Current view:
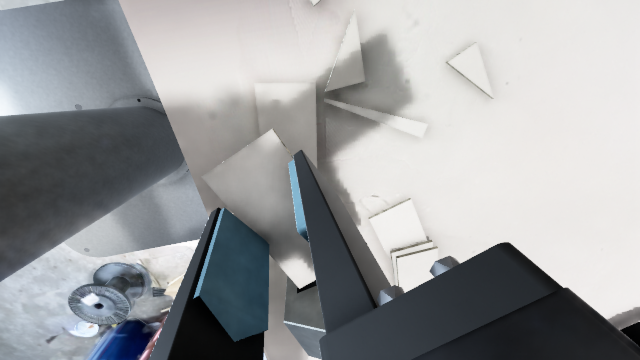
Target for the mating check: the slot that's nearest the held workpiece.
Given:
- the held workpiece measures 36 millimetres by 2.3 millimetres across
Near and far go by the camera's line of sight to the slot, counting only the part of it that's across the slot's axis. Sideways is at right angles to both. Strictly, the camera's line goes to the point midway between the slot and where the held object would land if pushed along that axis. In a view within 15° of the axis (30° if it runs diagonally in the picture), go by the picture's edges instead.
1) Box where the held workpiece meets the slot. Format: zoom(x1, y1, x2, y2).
zoom(170, 70, 460, 360)
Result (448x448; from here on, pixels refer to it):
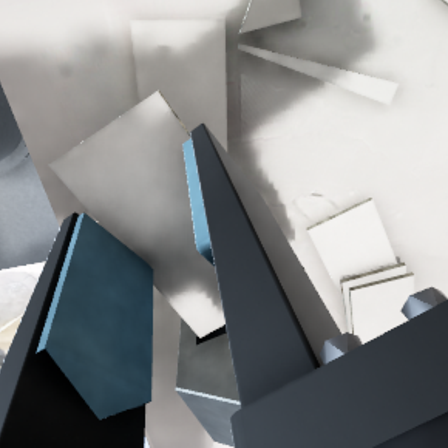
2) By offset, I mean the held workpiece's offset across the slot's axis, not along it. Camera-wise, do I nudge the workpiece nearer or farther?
farther
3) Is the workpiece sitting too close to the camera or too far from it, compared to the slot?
Too close
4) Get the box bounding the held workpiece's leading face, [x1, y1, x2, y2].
[200, 281, 294, 338]
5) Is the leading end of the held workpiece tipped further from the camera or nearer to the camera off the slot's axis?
nearer
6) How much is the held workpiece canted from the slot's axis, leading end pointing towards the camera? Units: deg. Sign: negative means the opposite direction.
5
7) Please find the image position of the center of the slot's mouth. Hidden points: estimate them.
(245, 321)
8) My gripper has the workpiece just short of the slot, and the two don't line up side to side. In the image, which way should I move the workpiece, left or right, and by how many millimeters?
Left, 2.1 mm
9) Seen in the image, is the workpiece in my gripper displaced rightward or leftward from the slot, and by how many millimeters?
Rightward, 2.1 mm
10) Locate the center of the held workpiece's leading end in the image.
(246, 310)
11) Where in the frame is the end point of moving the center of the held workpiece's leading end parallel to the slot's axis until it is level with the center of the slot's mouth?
(254, 324)
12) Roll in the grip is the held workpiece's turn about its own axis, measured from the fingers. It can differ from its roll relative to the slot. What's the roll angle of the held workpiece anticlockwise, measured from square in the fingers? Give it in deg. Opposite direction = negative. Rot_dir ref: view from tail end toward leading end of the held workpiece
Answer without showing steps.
1
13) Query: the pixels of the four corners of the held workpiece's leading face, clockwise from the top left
(200, 332), (292, 281), (294, 285), (200, 338)
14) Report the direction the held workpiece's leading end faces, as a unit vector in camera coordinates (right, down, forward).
[0.54, 0.79, 0.30]
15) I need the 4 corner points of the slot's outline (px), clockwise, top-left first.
(196, 337), (294, 297), (296, 304), (196, 345)
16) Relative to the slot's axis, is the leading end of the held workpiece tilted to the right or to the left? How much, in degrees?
right, 7 degrees
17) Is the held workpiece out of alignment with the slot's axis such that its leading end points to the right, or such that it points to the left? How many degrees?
right, 7 degrees
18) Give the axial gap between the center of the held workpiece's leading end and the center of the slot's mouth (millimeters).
7.0 mm
